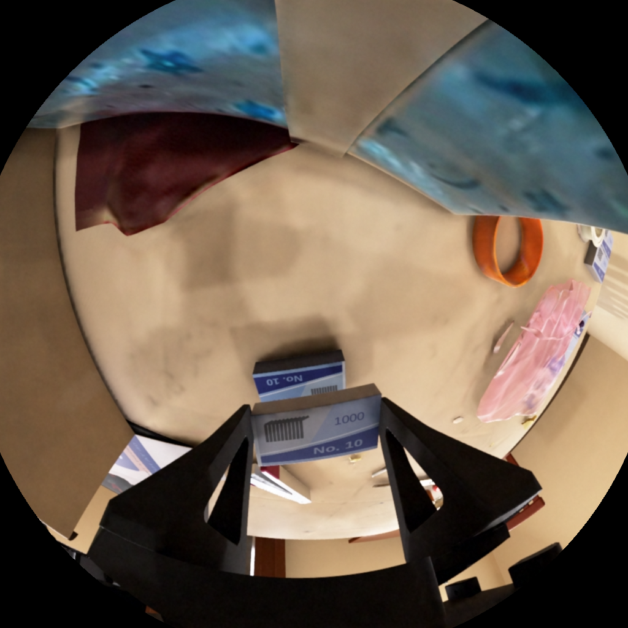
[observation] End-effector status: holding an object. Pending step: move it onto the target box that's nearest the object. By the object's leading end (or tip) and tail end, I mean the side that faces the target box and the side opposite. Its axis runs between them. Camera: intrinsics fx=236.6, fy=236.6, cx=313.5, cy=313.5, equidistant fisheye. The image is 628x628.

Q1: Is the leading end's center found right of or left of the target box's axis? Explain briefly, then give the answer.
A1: Leading end at (314, 421), target box at (302, 391)
Gap along the axis ≈ 24.7 mm
Pushed straight on, it lands at (311, 390)
Its miss has a component of 9.9 px right
Scale that way ≈ 1.68 px/mm
Offset = 9.9 / 1.68 = 5.9 mm
Answer: right
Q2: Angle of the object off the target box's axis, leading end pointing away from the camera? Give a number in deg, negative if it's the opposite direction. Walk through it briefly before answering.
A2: Leading end at (314, 421)
10 mm back along its center line: (315, 432)
If it were straight, that would be at (316, 436)
The difference has a component of 3.4 px toward the camera
At about 1.23 px/mm, that's 3.4 / 1.23 = 2.8 mm
Its tail end leans asin(2.8 / 10) = 16° that way, so its leading end points away from the camera
Answer: 16
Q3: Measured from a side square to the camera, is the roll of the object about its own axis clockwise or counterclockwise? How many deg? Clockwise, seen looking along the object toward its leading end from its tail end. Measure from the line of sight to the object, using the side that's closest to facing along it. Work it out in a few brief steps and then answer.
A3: Across its leading end, its midline runs from (254, 428) to (375, 409)
Square to the camera, that would run from (253, 424) to (375, 414)
So it's rolled about 5° counterclockwise
Answer: counterclockwise, 5 deg
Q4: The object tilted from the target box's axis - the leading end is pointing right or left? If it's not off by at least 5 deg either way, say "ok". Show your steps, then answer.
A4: Leading end at (314, 421)
10 mm back along its center line: (315, 432)
If it were straight, that would be at (316, 436)
The difference has a component of 0.2 px left
At about 2.09 px/mm, that's 0.2 / 2.09 = 0.1 mm
Its tail end leans asin(0.1 / 10) = 1° that way, so its leading end points right
Answer: ok
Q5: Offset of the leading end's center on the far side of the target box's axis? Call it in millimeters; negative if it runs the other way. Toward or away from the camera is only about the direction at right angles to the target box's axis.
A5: 0.2
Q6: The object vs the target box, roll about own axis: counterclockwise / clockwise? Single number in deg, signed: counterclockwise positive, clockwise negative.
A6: 0
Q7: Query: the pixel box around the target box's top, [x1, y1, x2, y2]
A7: [249, 360, 348, 415]
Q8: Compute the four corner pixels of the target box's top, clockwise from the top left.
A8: (249, 374), (345, 360), (348, 403), (265, 415)
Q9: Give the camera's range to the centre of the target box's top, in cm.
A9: 14.3 cm
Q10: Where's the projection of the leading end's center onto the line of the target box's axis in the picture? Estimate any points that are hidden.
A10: (303, 422)
